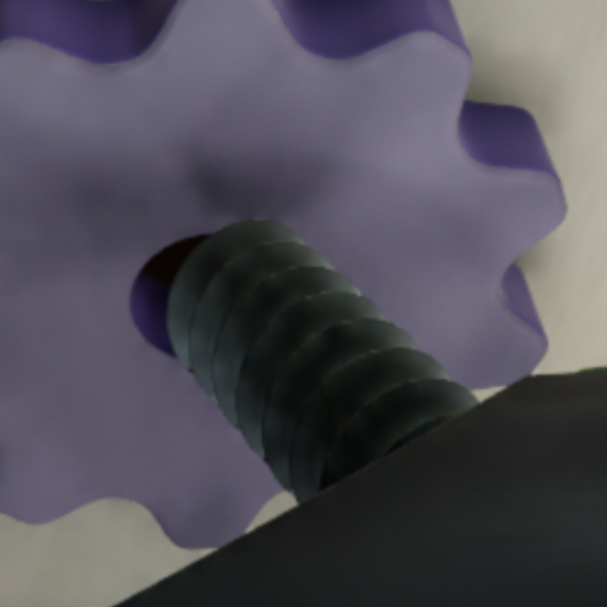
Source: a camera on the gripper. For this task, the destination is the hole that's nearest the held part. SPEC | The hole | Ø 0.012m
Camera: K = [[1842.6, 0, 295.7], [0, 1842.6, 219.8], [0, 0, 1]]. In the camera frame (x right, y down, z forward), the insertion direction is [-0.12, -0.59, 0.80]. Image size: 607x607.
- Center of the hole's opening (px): x=212, y=300
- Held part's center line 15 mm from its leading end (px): x=330, y=383
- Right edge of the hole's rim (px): x=293, y=288
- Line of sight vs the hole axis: 39 degrees
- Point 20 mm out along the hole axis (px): x=239, y=494
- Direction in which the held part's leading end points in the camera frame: [-0.41, -0.37, 0.84]
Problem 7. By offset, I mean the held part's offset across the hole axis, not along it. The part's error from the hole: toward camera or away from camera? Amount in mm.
Toward camera, 7 mm.
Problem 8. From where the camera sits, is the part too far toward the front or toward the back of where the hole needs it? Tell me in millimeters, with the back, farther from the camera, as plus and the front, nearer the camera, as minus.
-7 mm
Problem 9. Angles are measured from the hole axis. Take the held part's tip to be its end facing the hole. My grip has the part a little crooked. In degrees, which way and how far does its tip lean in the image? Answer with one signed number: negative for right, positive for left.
18°
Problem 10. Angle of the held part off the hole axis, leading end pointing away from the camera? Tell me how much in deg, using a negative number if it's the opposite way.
11
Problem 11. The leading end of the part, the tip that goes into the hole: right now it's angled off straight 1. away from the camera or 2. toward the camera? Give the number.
1
